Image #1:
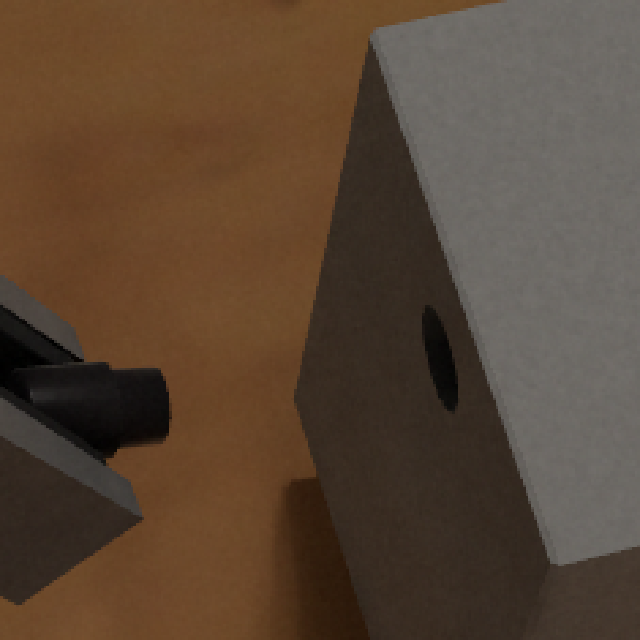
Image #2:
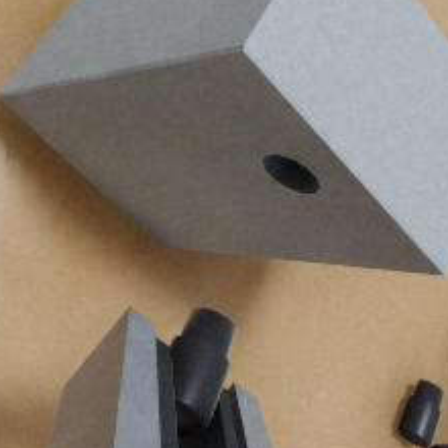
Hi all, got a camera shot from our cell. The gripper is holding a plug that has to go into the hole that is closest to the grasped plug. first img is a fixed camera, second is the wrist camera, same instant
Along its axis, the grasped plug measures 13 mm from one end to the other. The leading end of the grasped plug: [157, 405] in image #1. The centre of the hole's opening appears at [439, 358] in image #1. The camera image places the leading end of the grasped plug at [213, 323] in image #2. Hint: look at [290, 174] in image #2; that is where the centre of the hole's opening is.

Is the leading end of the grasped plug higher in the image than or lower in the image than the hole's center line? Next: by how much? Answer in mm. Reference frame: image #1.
higher, 1.6 mm

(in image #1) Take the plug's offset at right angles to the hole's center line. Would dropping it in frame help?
Yes

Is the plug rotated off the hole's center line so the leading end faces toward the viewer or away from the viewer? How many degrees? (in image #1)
away, 10 deg

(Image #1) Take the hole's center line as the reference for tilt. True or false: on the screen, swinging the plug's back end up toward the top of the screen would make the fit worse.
True

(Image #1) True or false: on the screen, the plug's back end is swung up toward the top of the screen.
True
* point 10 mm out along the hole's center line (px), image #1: [327, 385]
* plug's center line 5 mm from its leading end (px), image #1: [100, 410]
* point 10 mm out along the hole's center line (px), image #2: [261, 231]
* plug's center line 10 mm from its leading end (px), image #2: [183, 396]
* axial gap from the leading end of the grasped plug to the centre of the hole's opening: 24.7 mm
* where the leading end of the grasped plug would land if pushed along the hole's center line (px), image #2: [292, 169]
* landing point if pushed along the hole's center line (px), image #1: [437, 340]
